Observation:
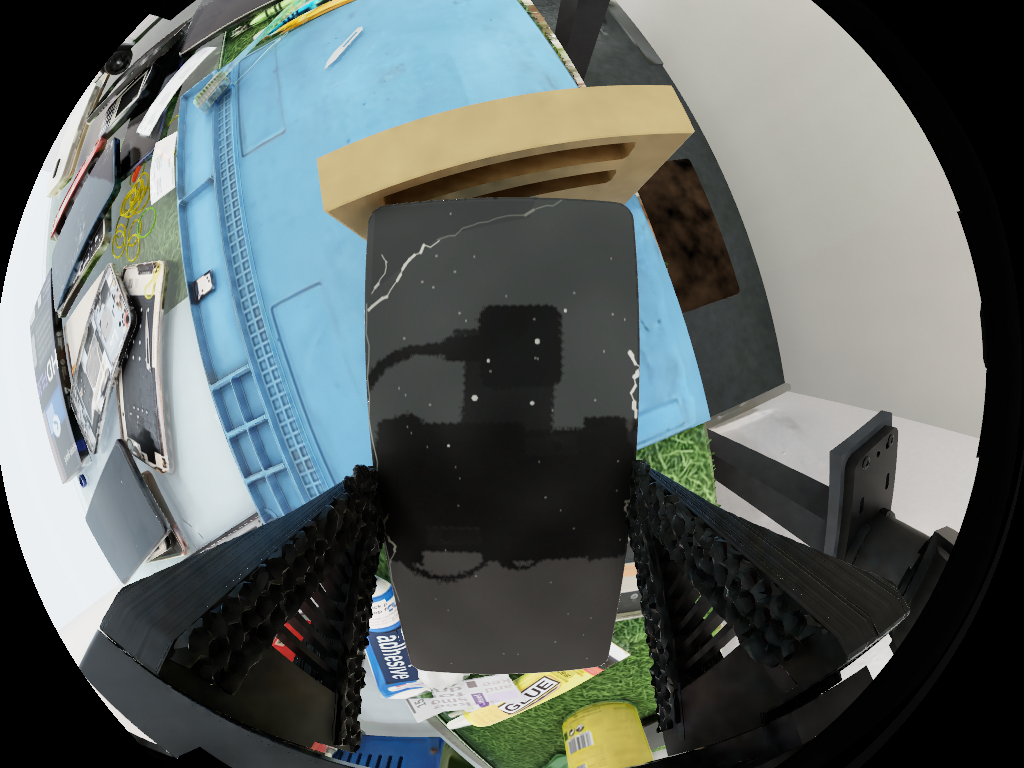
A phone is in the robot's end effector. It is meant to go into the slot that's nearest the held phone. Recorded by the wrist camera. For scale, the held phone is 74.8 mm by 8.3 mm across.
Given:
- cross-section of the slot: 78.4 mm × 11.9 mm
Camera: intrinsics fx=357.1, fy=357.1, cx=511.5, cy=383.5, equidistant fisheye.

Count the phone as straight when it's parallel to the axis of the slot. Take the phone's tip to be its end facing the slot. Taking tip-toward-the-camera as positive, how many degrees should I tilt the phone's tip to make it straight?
3.4 degrees
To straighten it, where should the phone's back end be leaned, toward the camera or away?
It should be leaned away from the camera.
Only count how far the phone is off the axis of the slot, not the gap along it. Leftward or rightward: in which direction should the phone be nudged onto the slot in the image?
Rightward
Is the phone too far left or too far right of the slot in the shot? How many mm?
Left, 5.6 mm
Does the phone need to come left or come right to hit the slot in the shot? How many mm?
Right, 5.6 mm
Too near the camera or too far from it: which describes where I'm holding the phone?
Too near the camera.
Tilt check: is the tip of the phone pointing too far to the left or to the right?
right
